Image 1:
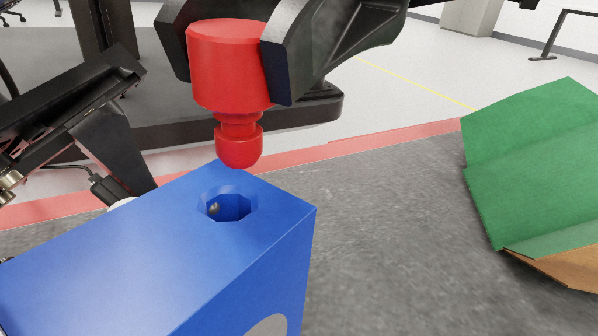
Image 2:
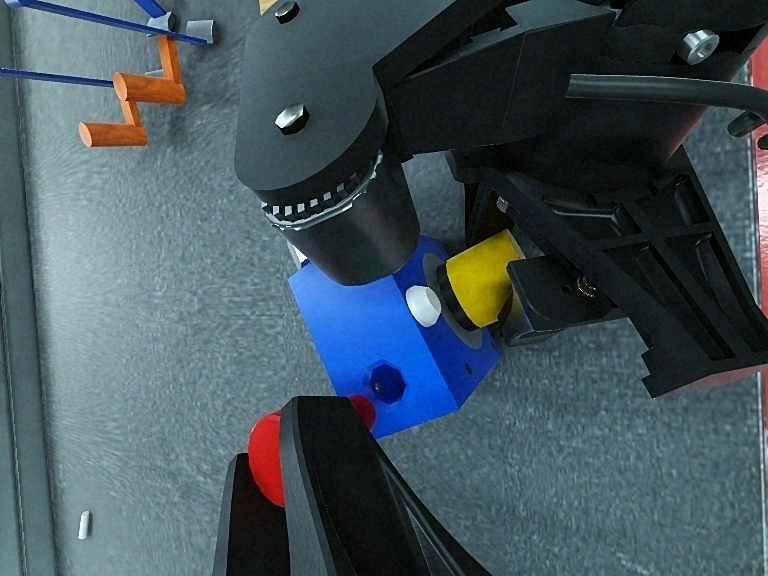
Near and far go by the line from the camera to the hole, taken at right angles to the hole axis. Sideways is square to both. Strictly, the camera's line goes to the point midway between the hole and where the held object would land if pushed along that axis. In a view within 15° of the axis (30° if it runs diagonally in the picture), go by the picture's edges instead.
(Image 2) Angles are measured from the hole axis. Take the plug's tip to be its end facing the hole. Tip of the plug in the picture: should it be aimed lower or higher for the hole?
higher
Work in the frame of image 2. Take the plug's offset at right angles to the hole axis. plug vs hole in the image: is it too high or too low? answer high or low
low
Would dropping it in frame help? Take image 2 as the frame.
No
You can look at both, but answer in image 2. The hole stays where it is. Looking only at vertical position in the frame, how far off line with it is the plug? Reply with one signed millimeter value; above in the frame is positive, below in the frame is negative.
-3.9 mm
